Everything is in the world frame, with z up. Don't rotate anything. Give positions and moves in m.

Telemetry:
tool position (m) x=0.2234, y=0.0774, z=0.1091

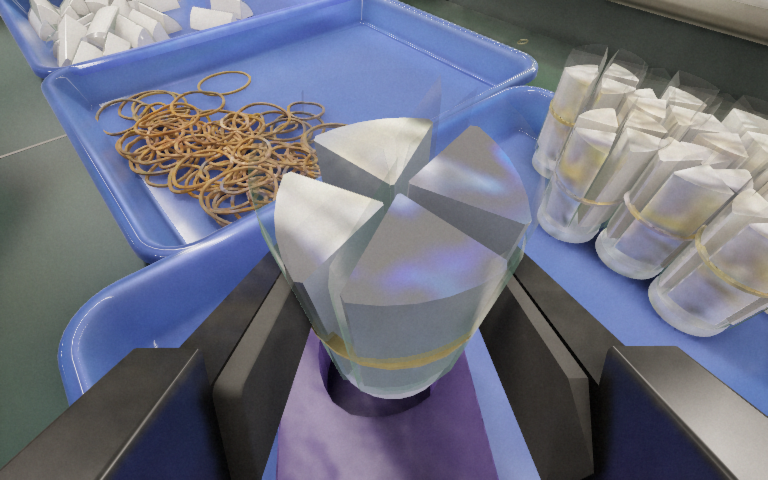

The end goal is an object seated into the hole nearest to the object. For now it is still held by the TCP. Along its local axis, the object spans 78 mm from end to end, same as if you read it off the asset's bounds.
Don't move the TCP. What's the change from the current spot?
x=0.0000, y=0.0000, z=0.0000
